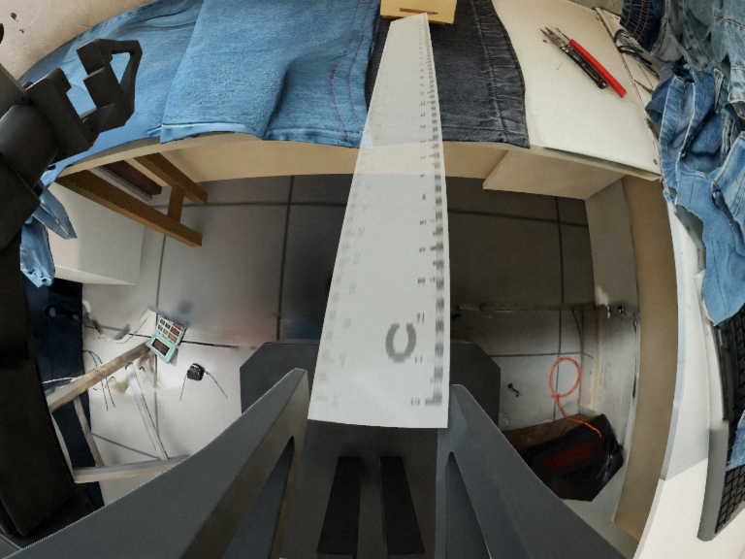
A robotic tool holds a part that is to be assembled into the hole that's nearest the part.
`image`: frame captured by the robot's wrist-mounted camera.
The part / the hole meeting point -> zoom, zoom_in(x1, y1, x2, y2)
zoom_in(340, 0, 450, 110)
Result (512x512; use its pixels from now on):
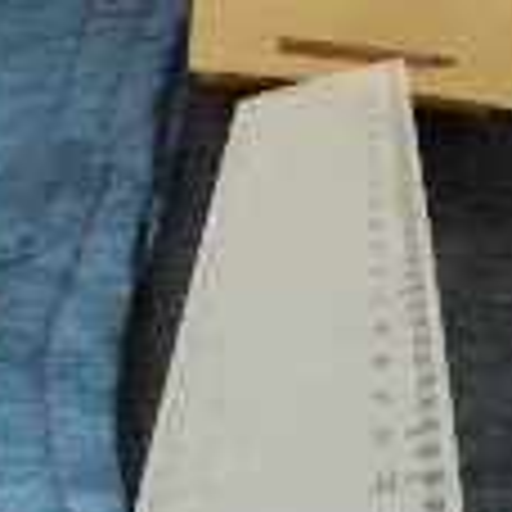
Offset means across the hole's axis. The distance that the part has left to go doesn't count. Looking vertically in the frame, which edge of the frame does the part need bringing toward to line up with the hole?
The top edge
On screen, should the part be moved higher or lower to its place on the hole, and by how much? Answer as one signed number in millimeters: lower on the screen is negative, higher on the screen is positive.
+5.8 mm
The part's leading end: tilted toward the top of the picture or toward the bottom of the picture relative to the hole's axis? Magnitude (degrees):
up, 5°
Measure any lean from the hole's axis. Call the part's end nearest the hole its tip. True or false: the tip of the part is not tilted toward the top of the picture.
False
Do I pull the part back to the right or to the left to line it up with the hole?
right
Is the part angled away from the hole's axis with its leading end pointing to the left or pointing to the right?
right
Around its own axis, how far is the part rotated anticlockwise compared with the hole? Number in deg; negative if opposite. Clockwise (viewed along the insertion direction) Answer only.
+24
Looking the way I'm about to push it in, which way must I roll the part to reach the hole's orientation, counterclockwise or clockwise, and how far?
Clockwise, 24°.
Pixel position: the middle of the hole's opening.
(366, 54)
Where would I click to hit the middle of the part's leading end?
(321, 82)
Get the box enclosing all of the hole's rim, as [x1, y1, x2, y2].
[276, 37, 456, 69]
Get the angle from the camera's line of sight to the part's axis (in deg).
13°
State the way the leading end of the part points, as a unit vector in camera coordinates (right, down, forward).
[0.10, -0.86, 0.51]
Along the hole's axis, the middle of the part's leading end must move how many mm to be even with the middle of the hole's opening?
Can't tell exactly when looking along the axis: about 0 to 11 mm. A look from the side would settle it.
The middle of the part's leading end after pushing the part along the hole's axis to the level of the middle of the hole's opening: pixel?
(321, 78)
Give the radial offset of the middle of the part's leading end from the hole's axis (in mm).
10.4 mm
